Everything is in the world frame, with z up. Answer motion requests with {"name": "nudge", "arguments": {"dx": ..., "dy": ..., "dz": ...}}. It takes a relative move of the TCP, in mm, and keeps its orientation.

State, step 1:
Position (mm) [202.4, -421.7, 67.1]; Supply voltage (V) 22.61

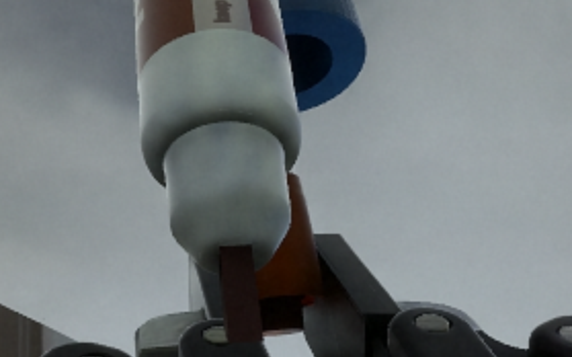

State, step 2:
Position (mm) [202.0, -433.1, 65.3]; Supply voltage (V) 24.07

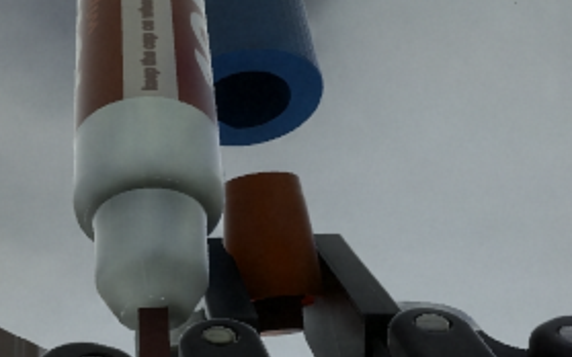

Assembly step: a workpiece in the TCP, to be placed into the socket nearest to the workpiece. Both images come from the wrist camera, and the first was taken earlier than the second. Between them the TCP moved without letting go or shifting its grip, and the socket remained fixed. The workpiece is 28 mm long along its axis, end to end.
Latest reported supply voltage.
24.07 V

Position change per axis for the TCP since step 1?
[-0.4, -11.4, -1.8]

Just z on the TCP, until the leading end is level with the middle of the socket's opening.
{"name": "nudge", "arguments": {"dx": 0.0, "dy": 0.0, "dz": -24.3}}
